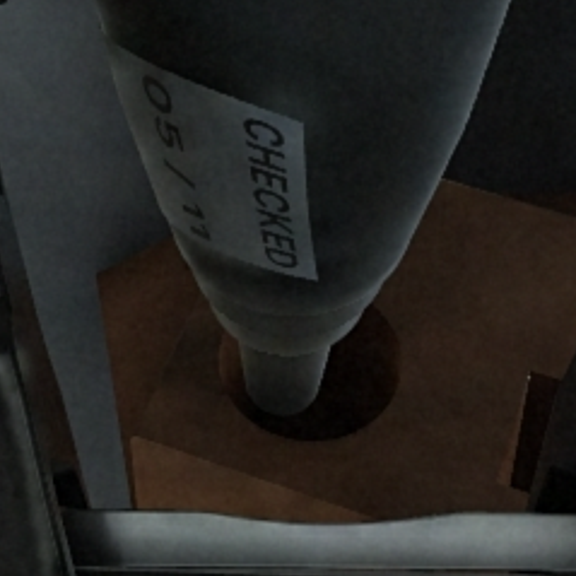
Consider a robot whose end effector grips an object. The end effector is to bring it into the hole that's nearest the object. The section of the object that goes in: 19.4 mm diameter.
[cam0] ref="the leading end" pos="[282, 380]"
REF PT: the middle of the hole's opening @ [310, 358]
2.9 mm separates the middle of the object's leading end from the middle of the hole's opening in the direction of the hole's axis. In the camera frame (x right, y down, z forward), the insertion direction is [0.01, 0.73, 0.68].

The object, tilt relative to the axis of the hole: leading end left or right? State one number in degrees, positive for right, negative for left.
-0.4
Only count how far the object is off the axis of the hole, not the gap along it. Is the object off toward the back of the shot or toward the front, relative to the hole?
Toward the front
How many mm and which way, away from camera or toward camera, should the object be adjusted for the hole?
5.3 mm away from the camera.
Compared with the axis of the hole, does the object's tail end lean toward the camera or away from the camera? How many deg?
toward, 9.1 degrees
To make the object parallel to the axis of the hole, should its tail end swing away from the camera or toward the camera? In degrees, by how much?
away, 9.1 degrees
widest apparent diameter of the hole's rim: 183 px
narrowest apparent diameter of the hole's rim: 158 px
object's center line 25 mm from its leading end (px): [284, 297]
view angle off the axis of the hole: 33.0 degrees
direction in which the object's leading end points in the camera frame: [0.01, 0.62, 0.79]
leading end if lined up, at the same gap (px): [310, 347]
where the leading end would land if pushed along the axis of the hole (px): [282, 391]
